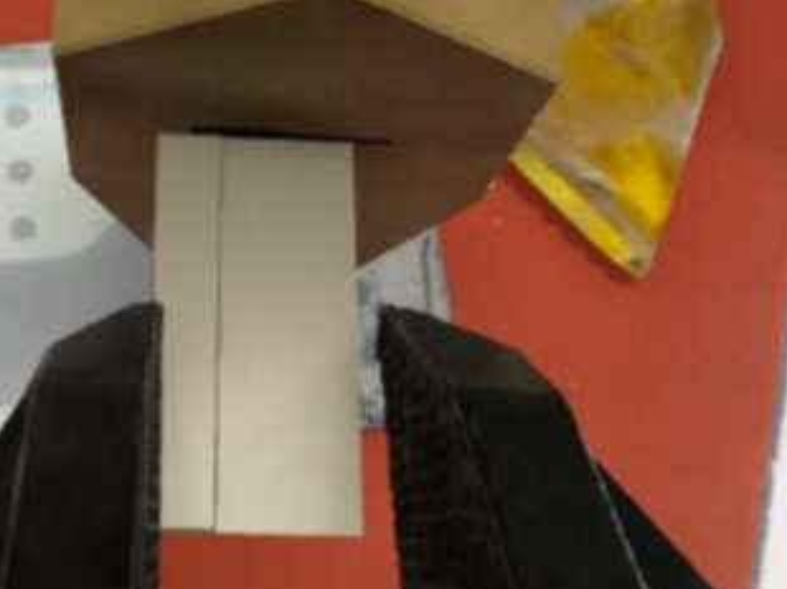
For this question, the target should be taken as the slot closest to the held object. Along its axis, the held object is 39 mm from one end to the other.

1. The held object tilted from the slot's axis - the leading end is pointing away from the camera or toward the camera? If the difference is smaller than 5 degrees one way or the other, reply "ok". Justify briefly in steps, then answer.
Leading end at [255, 139]
30 mm back along its center line: [253, 434]
If it were straight, that would be at [249, 436]
The difference has a component of 2.1 px toward the camera
At about 2.3 px/mm, that's 2.1 / 2.3 = 0.9 mm
Its rear end leans asin(0.9 / 30) = 2° that way, so its leading end points away from the camera
Answer: ok
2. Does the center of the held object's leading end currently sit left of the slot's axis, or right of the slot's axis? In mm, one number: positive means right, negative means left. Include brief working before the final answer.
Leading end at [255, 139], slot at [293, 137]
Gap along the axis ≈ 1.9 mm
Pushed straight in, it lands at [255, 122]
Its miss has a component of 37.5 px left
Scale that way ≈ 9.9 px/mm
Offset = 37.5 / 9.9 = 3.8 mm
Answer: -3.8
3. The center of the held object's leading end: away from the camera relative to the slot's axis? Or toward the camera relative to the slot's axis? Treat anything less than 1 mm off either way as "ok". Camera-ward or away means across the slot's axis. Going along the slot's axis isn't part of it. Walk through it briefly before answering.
Leading end at [255, 139], slot at [293, 137]
Gap along the axis ≈ 1.9 mm
Pushed straight in, it lands at [255, 122]
Its miss has a component of 15.2 px toward the camera
Scale that way ≈ 4.6 px/mm
Offset = 15.2 / 4.6 = 3.3 mm
Answer: toward
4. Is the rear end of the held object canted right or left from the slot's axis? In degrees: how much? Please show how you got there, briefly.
Leading end at [255, 139]
30 mm back along its center line: [253, 434]
If it were straight, that would be at [249, 436]
The difference has a component of 4.3 px right
At about 11.0 px/mm, that's 4.3 / 11.0 = 0.4 mm
Its rear end leans asin(0.4 / 30) = 1° that way, so its leading end points left
Answer: right, 1 degree
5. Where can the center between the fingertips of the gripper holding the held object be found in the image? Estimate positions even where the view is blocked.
[254, 324]
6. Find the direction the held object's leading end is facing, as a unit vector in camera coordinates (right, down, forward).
[0.02, -0.94, 0.33]
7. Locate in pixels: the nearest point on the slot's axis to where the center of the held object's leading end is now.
[292, 154]
